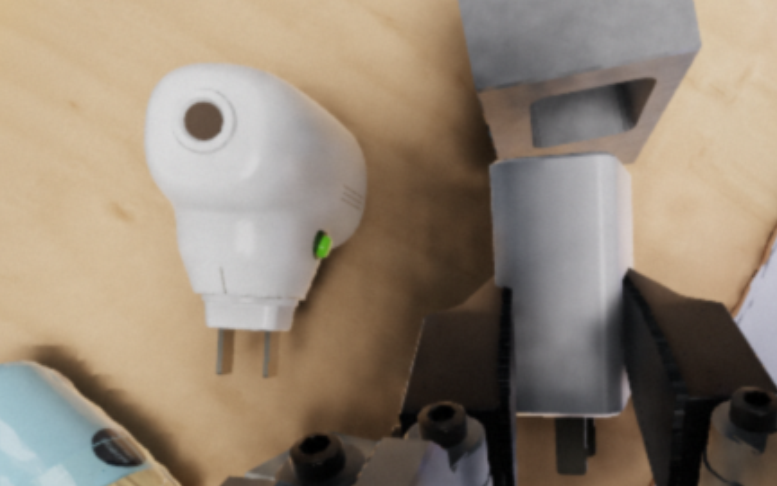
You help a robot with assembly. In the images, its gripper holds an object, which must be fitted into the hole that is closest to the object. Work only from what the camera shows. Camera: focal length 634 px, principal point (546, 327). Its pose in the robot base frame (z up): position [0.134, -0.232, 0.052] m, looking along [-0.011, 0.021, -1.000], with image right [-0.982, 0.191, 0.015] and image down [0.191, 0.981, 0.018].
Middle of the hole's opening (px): (588, 117)
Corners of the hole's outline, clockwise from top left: (528, 100), (659, 74), (633, 130), (533, 150)
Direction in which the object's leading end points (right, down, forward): [-0.04, -0.99, -0.11]
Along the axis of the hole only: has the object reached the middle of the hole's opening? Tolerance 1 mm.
No
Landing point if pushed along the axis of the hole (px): (555, 105)
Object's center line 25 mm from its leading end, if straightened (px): (590, 288)
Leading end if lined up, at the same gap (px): (598, 172)
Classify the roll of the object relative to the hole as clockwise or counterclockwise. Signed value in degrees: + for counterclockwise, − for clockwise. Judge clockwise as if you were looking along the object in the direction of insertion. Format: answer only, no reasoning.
13.5
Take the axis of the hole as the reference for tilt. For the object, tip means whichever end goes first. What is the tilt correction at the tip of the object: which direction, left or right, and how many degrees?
Left, 9.1°
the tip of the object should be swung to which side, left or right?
left
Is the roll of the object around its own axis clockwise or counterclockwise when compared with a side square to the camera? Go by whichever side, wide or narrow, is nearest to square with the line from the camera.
Counterclockwise
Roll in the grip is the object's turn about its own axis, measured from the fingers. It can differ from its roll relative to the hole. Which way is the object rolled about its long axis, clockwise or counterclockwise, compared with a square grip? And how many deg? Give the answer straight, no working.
14.8 deg counterclockwise
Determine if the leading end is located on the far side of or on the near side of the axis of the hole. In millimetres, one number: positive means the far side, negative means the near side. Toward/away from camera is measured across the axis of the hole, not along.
-13
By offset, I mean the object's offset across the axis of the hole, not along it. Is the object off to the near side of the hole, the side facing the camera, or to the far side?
near
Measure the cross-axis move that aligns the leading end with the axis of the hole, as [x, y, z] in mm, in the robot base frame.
[-7.8, 0.0, -12.2]
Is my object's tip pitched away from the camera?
No.
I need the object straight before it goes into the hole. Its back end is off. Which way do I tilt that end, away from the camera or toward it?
Toward the camera.
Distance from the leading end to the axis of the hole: 14 mm
